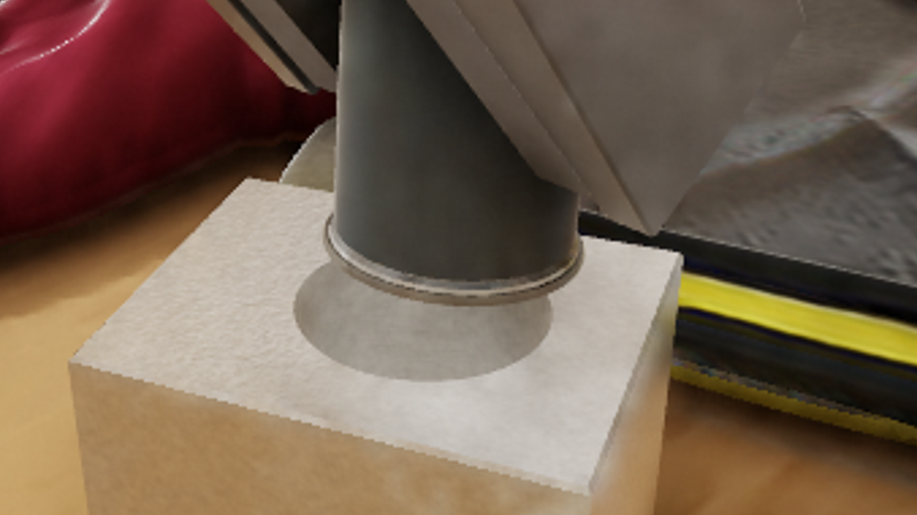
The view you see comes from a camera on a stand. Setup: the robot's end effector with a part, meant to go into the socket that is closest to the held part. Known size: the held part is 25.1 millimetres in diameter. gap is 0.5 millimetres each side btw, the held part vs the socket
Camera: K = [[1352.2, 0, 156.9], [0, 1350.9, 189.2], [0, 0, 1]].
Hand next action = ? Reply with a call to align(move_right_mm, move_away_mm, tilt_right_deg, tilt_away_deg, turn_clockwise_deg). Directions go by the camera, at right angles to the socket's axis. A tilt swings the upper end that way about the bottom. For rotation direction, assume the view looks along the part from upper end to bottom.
align(-2.9, 2.6, -3, -3, 0)
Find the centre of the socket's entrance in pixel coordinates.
(420, 306)
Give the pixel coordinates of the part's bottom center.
(451, 242)
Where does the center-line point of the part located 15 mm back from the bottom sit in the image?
(462, 100)
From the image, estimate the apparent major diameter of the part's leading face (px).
264 px
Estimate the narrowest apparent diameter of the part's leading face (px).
117 px
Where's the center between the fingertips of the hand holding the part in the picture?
(501, 39)
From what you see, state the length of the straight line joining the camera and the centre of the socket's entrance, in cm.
14.3 cm
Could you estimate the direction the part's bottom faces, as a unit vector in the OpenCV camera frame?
[0.02, 0.91, 0.42]
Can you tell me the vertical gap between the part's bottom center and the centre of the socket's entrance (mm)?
9.2 mm
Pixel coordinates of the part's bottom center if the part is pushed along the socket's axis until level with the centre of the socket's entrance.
(449, 321)
